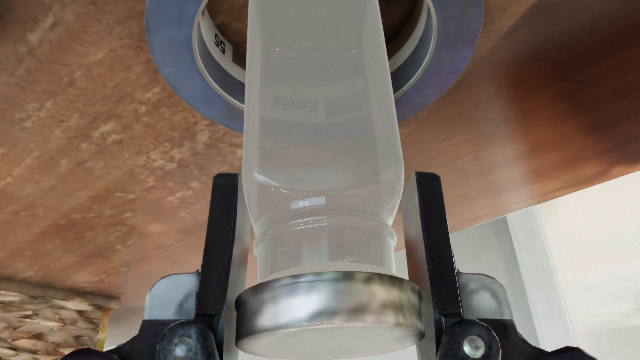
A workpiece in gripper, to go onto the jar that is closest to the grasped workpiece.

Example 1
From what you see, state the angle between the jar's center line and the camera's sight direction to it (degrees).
73 degrees

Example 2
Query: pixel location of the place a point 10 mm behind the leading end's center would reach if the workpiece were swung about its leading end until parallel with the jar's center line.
[330, 342]

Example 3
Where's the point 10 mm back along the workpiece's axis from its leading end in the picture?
[330, 342]

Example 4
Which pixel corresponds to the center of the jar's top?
[327, 287]

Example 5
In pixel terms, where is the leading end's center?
[328, 300]

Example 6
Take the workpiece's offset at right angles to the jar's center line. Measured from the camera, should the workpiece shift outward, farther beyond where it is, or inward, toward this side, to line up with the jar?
Outward

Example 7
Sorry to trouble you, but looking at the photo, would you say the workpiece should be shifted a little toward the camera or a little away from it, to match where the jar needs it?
away

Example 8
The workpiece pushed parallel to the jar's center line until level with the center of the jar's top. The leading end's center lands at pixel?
[327, 280]
